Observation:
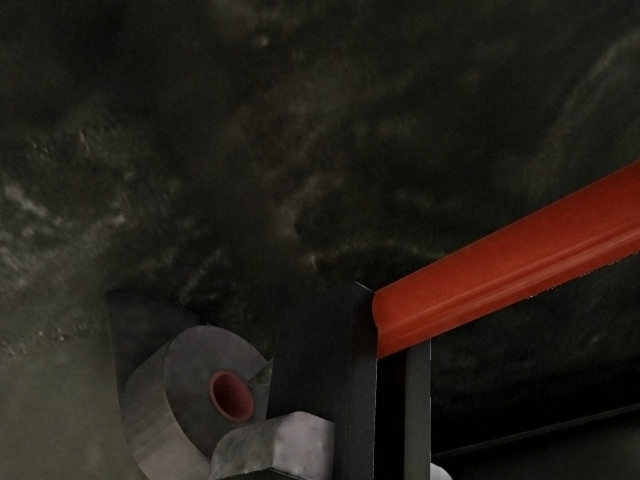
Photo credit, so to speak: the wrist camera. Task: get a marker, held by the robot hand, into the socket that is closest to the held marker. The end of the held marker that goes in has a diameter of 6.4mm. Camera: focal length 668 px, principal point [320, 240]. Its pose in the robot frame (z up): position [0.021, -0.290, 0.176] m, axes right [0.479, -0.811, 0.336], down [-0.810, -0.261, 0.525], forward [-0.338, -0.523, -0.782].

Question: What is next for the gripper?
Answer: Tilt the marker's rear end 8 degrees toward the top of the picture and 10 degrees further from the camera, pivoting on its leading end. Move the marker 1.9 mm further from the camera. Then slide it straight in.
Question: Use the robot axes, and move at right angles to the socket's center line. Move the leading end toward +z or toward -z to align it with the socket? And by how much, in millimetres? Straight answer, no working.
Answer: -z, 1.3 mm
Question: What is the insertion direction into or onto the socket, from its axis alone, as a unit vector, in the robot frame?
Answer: [-0.94, 0.18, -0.28]
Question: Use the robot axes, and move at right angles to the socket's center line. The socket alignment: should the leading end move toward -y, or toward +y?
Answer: -y
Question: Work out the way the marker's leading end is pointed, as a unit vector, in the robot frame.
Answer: [-0.87, 0.14, -0.48]
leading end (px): [249, 384]
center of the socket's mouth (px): [232, 395]
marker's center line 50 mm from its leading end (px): [420, 305]
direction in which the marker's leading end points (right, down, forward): [-0.69, 0.41, 0.60]
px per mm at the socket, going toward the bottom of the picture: 4.3
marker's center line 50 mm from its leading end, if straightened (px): [415, 261]
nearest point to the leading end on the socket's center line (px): [253, 380]
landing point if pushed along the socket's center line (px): [228, 399]
